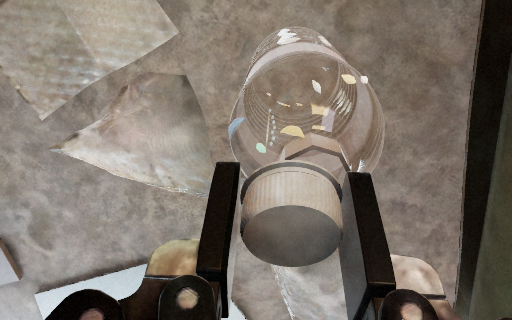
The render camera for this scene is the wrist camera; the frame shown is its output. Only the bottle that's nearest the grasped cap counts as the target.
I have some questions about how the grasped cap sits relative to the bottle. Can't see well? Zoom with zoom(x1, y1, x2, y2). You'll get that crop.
zoom(160, 80, 390, 310)
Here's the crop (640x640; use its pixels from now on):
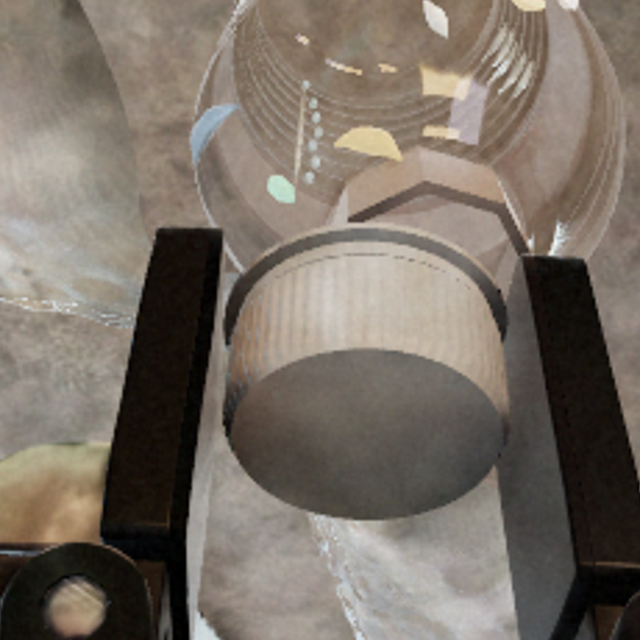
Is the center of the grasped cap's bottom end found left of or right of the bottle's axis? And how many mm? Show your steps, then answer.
Leading end at (364, 326), bottle at (431, 281)
Gap along the axis ≈ 7.1 mm
Pushed straight on, it lands at (362, 297)
Its miss has a component of 69.7 px left
Scale that way ≈ 8.83 px/mm
Offset = 69.7 / 8.83 = 7.9 mm
Answer: 7.9 mm left
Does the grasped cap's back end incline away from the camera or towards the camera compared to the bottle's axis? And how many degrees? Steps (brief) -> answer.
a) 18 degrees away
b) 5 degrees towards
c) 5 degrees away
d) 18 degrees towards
Leading end at (364, 326)
10 mm back along its center line: (365, 397)
If it were straight, that would be at (367, 372)
The difference has a component of 26.9 px away from the camera
At about 8.6 px/mm, that's 26.9 / 8.6 = 3.1 mm
Its back end leans asin(3.1 / 10) = 18° that way, so its leading end points towards the camera
Answer: a
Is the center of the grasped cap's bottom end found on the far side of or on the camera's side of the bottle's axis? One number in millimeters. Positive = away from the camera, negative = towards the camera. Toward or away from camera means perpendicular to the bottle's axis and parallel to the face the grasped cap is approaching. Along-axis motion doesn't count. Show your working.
Leading end at (364, 326), bottle at (431, 281)
Gap along the axis ≈ 7.1 mm
Pushed straight on, it lands at (362, 297)
Its miss has a component of 8.1 px away from the camera
Scale that way ≈ 7.92 px/mm
Offset = 8.1 / 7.92 = 1.0 mm
Answer: 1.0
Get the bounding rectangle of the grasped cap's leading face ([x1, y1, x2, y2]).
[224, 220, 507, 417]
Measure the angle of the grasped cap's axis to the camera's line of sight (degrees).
46
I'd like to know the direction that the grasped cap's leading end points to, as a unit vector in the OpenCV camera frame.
[0.05, -0.65, 0.75]
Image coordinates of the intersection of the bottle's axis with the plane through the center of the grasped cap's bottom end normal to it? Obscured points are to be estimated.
(436, 310)
